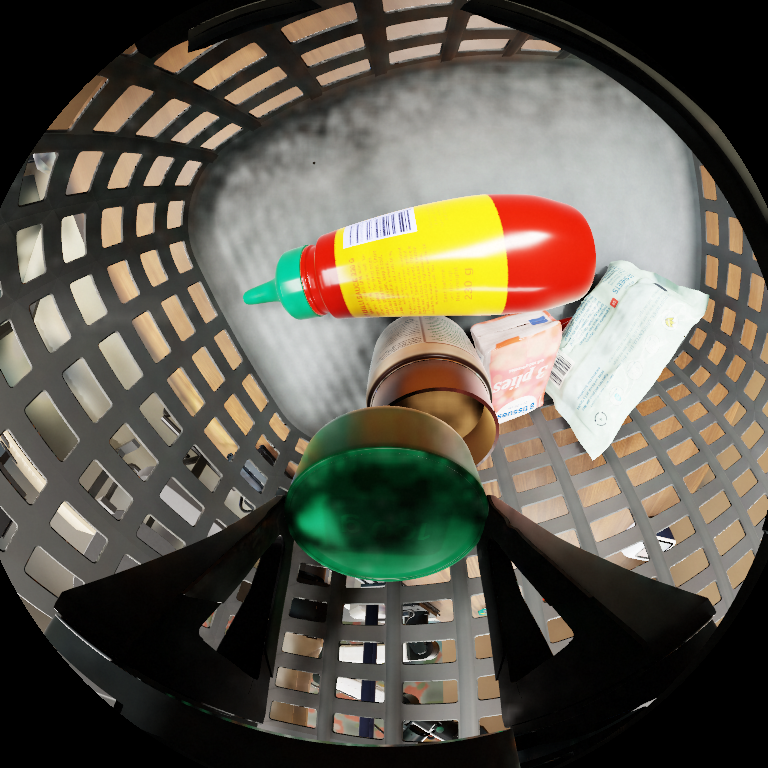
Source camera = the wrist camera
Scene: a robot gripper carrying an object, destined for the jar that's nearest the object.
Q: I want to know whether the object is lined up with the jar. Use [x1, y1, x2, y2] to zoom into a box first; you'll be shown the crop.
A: [150, 240, 570, 660]
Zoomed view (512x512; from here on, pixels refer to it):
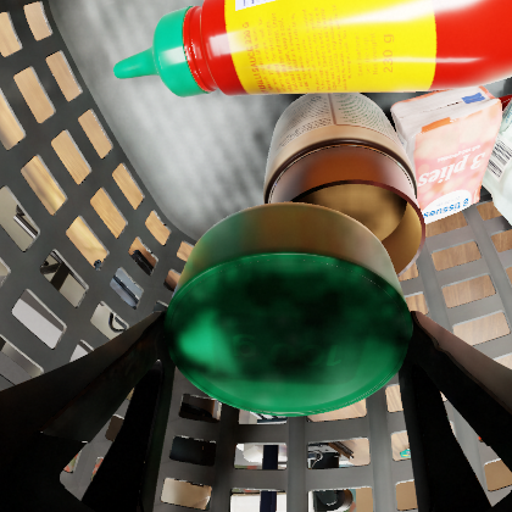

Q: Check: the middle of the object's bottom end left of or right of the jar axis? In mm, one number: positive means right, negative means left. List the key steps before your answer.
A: Leading end at (289, 298), jar at (347, 246)
Gap along the axis ≈ 23.8 mm
Pushed straight on, it lands at (291, 245)
Its miss has a component of 56.4 px left
Scale that way ≈ 2.76 px/mm
Offset = 56.4 / 2.76 = 20.4 mm
=> -20.4

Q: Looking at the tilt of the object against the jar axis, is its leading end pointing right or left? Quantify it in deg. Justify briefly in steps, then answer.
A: Leading end at (289, 298)
20 mm back along its center line: (287, 344)
If it were straight, that would be at (286, 353)
The difference has a component of 2.6 px right
At about 3.63 px/mm, that's 2.6 / 3.63 = 0.7 mm
Its tail end leans asin(0.7 / 20) = 2° that way, so its leading end points left
=> Left, 2°

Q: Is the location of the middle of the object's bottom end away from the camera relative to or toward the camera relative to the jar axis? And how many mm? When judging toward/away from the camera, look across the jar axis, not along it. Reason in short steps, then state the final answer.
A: Leading end at (289, 298), jar at (347, 246)
Gap along the axis ≈ 23.8 mm
Pushed straight on, it lands at (291, 245)
Its miss has a component of 3.9 px toward the camera
Scale that way ≈ 1.94 px/mm
Offset = 3.9 / 1.94 = 2.0 mm
=> Toward, 2.0 mm

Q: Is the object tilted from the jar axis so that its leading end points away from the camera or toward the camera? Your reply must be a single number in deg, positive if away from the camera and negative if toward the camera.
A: +12

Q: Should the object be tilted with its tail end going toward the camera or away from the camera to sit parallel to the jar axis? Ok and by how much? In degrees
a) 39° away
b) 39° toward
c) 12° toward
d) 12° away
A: d

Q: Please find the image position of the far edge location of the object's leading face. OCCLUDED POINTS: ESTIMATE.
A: (296, 363)

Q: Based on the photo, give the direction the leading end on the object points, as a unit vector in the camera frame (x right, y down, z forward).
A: [0.02, -0.36, 0.93]

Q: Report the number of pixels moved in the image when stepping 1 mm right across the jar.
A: 2.7
